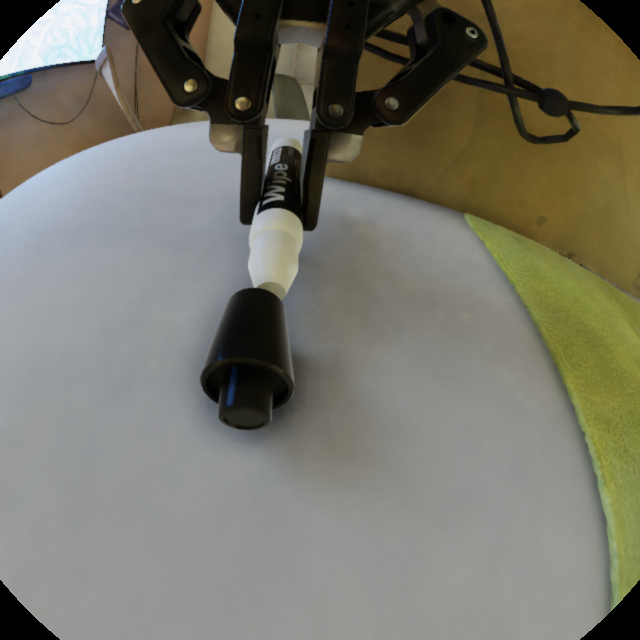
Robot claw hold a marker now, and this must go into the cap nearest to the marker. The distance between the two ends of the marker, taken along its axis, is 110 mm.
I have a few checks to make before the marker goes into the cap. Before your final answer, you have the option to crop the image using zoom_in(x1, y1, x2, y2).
zoom_in(150, 210, 330, 390)
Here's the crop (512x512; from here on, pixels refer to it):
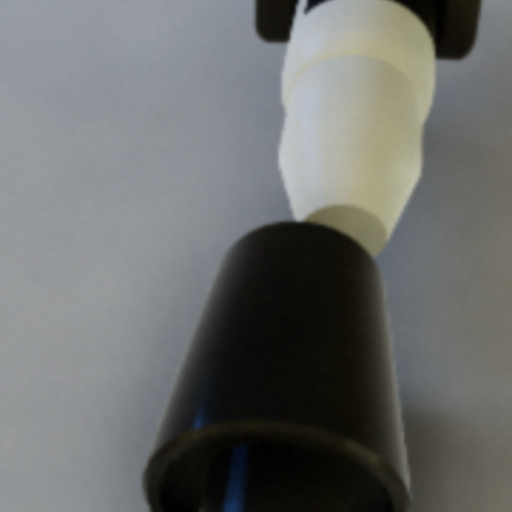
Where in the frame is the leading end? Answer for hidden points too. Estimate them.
[343, 235]
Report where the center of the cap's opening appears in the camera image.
[300, 290]
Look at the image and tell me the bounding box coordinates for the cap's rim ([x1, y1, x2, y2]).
[219, 223, 381, 348]
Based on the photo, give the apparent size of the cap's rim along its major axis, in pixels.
163 px
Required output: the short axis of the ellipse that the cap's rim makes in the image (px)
123 px
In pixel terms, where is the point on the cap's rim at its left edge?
[219, 281]
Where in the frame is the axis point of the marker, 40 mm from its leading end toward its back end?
[367, 7]
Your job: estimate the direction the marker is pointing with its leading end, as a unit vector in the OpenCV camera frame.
[0.05, 0.79, -0.61]
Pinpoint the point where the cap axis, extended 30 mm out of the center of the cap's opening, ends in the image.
[325, 124]
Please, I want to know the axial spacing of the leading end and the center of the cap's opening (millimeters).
4.7 mm
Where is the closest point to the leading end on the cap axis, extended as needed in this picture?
[304, 256]
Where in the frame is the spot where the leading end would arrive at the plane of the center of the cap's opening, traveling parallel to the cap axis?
[340, 268]
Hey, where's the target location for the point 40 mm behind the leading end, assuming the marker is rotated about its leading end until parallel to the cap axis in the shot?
[362, 54]
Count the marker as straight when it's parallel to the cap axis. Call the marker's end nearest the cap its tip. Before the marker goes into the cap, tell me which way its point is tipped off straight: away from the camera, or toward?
Away
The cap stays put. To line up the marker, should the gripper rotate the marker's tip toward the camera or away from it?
Rotate the tip 10.1° toward the camera.
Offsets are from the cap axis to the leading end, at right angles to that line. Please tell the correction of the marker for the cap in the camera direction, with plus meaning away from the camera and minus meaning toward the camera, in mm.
+3.0 mm
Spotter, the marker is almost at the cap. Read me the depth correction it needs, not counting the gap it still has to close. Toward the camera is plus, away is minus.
-3.0 mm
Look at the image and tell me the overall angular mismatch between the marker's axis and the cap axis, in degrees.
10.1 degrees
